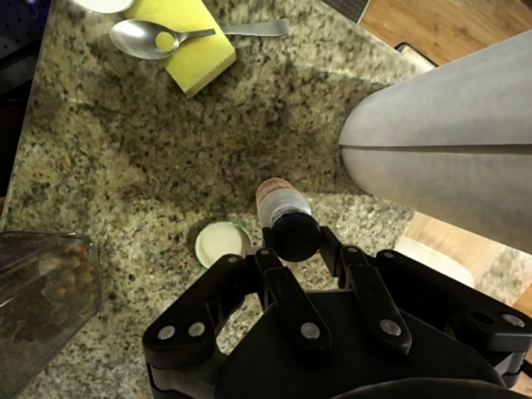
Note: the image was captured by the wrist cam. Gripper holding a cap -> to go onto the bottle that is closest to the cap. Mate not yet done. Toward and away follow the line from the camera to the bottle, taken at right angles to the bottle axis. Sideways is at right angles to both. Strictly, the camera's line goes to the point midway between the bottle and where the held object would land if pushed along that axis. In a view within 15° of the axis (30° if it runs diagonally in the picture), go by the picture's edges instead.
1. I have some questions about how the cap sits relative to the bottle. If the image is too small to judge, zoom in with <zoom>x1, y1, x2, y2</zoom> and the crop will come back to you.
<zoom>240, 180, 340, 280</zoom>
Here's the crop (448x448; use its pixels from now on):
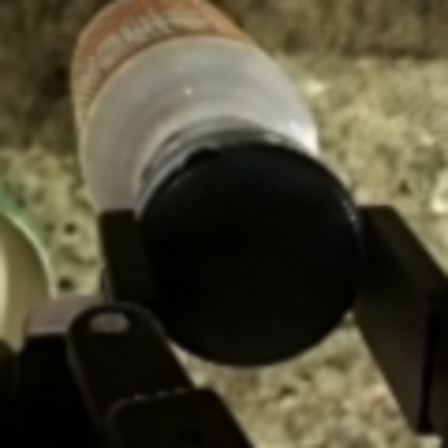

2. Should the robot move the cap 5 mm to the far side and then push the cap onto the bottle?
Not yet. That move goes the wrong way. Tilt the cap's rear end 4.4° to the far side, pivoting on its leading end. Shift the cap 5 mm to the near side. Then guide it straight on.
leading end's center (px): (237, 233)
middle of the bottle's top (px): (221, 198)
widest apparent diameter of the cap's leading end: 221 px
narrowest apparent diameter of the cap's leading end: 209 px
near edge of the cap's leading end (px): (189, 138)
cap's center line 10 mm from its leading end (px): (247, 253)
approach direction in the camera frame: [-0.07, -0.24, 0.97]
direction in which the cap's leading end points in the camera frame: [-0.03, -0.18, 0.98]
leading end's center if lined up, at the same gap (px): (226, 208)
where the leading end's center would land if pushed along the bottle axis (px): (232, 222)
